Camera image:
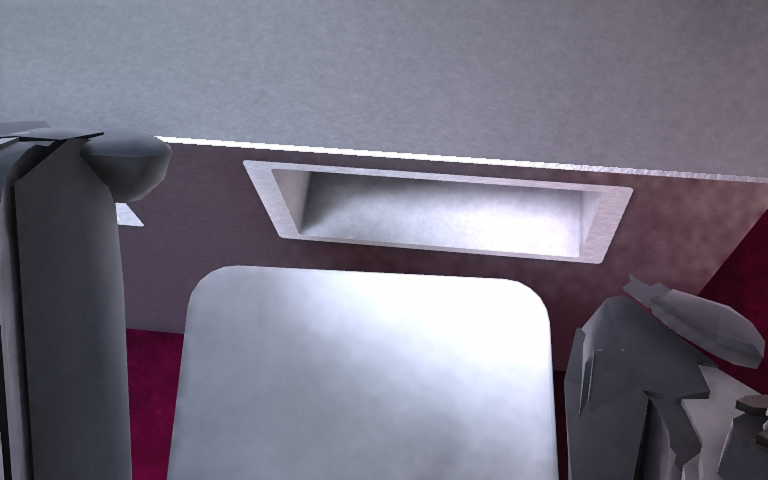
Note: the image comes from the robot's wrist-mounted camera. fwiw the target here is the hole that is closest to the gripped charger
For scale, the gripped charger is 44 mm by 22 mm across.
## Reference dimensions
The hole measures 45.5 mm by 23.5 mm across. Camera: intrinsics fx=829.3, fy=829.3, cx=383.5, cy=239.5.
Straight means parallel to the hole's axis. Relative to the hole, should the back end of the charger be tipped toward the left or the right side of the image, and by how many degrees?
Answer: Toward the left side, 6 degrees
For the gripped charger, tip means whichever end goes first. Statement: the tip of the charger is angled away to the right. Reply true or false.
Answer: false
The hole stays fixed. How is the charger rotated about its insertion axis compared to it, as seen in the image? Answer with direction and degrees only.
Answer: clockwise 9 degrees
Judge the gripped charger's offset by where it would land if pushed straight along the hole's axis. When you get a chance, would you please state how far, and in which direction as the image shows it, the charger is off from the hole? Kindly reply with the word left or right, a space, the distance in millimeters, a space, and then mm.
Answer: left 8.0 mm
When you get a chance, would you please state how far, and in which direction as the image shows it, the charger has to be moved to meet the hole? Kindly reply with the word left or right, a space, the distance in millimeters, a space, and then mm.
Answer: right 8.0 mm
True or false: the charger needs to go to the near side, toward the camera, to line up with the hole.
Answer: False
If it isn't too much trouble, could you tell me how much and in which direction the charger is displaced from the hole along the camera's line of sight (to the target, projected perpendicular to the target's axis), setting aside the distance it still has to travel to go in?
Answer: 6.0 mm toward the camera
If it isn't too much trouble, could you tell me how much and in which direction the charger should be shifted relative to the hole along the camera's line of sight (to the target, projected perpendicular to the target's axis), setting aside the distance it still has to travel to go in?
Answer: 6.0 mm away from the camera
